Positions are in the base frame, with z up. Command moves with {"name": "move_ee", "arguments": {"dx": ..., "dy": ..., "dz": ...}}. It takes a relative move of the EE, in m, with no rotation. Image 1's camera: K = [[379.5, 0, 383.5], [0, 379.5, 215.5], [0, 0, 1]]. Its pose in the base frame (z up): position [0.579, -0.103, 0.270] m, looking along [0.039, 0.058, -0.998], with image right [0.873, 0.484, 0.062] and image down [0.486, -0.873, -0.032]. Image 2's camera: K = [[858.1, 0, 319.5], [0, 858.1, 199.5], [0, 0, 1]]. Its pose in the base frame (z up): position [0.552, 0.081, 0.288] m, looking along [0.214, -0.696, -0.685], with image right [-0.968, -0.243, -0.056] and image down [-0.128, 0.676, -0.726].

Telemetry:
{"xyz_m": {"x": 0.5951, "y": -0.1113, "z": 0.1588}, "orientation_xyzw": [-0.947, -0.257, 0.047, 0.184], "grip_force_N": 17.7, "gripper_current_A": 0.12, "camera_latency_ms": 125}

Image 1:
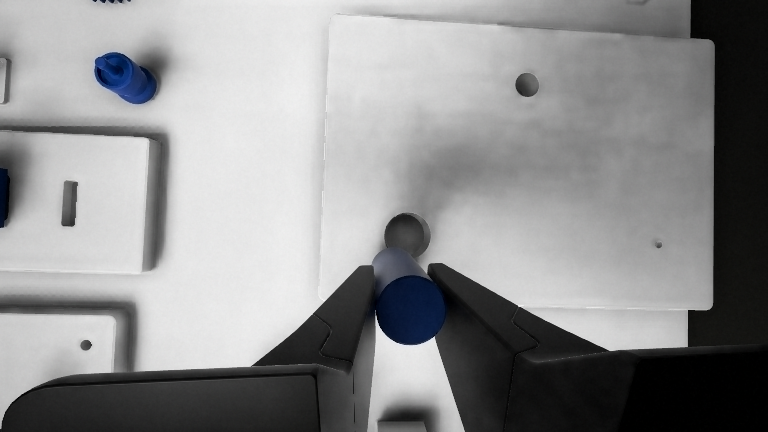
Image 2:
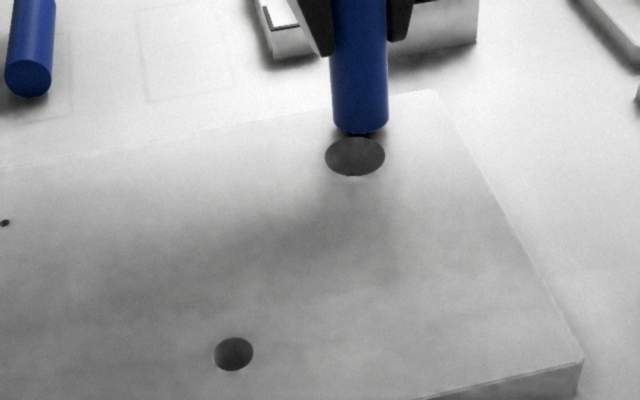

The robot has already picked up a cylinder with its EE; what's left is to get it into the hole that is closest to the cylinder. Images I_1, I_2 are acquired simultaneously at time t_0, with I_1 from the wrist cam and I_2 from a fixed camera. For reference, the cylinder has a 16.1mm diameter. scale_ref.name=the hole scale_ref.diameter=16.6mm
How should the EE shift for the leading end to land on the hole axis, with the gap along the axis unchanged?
{"name": "move_ee", "arguments": {"dx": -0.0009, "dy": 0.0132, "dz": 0.0000}}
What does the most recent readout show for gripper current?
0.12 A
